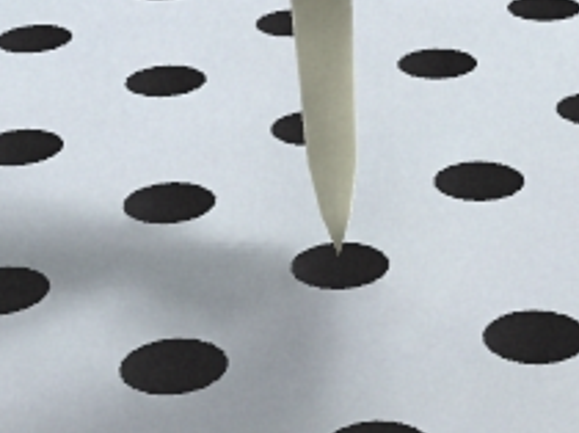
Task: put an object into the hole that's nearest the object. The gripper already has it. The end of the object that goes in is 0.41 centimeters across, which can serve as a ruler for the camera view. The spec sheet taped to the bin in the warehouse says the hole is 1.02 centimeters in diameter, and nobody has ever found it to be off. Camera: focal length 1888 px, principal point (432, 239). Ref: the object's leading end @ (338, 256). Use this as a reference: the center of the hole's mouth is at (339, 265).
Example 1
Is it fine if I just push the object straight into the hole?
Yes. It's lined up and straight, so slide it straight in.
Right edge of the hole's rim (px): (389, 263)
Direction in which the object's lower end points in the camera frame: [0.04, 0.88, 0.48]
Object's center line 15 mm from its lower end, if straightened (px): (333, 122)
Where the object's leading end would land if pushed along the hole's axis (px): (339, 266)
